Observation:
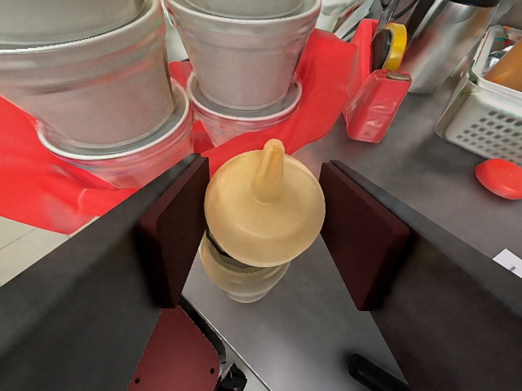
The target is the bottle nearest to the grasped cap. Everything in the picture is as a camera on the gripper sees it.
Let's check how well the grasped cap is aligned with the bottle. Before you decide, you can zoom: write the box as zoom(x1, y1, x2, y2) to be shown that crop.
zoom(110, 100, 330, 320)
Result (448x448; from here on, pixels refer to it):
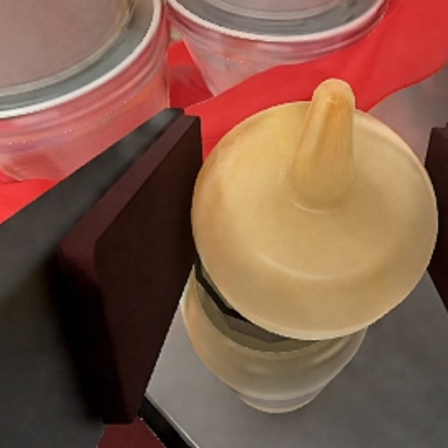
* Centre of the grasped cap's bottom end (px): (311, 228)
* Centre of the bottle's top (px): (278, 241)
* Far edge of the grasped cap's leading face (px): (315, 138)
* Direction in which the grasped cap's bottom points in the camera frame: [-0.05, 0.43, 0.90]
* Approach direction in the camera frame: [-0.05, 0.52, 0.85]
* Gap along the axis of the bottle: 7 mm
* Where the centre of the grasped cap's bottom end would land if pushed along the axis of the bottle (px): (309, 243)
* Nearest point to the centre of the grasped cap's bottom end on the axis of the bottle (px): (277, 226)
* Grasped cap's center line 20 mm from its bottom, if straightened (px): (319, 170)

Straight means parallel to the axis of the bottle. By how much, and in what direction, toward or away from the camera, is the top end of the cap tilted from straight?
6° toward the camera

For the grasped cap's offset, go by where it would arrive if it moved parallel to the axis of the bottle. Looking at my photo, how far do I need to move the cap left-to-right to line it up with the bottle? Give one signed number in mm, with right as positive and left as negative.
-7 mm

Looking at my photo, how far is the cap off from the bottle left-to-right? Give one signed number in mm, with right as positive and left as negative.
+7 mm
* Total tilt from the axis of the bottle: 6°
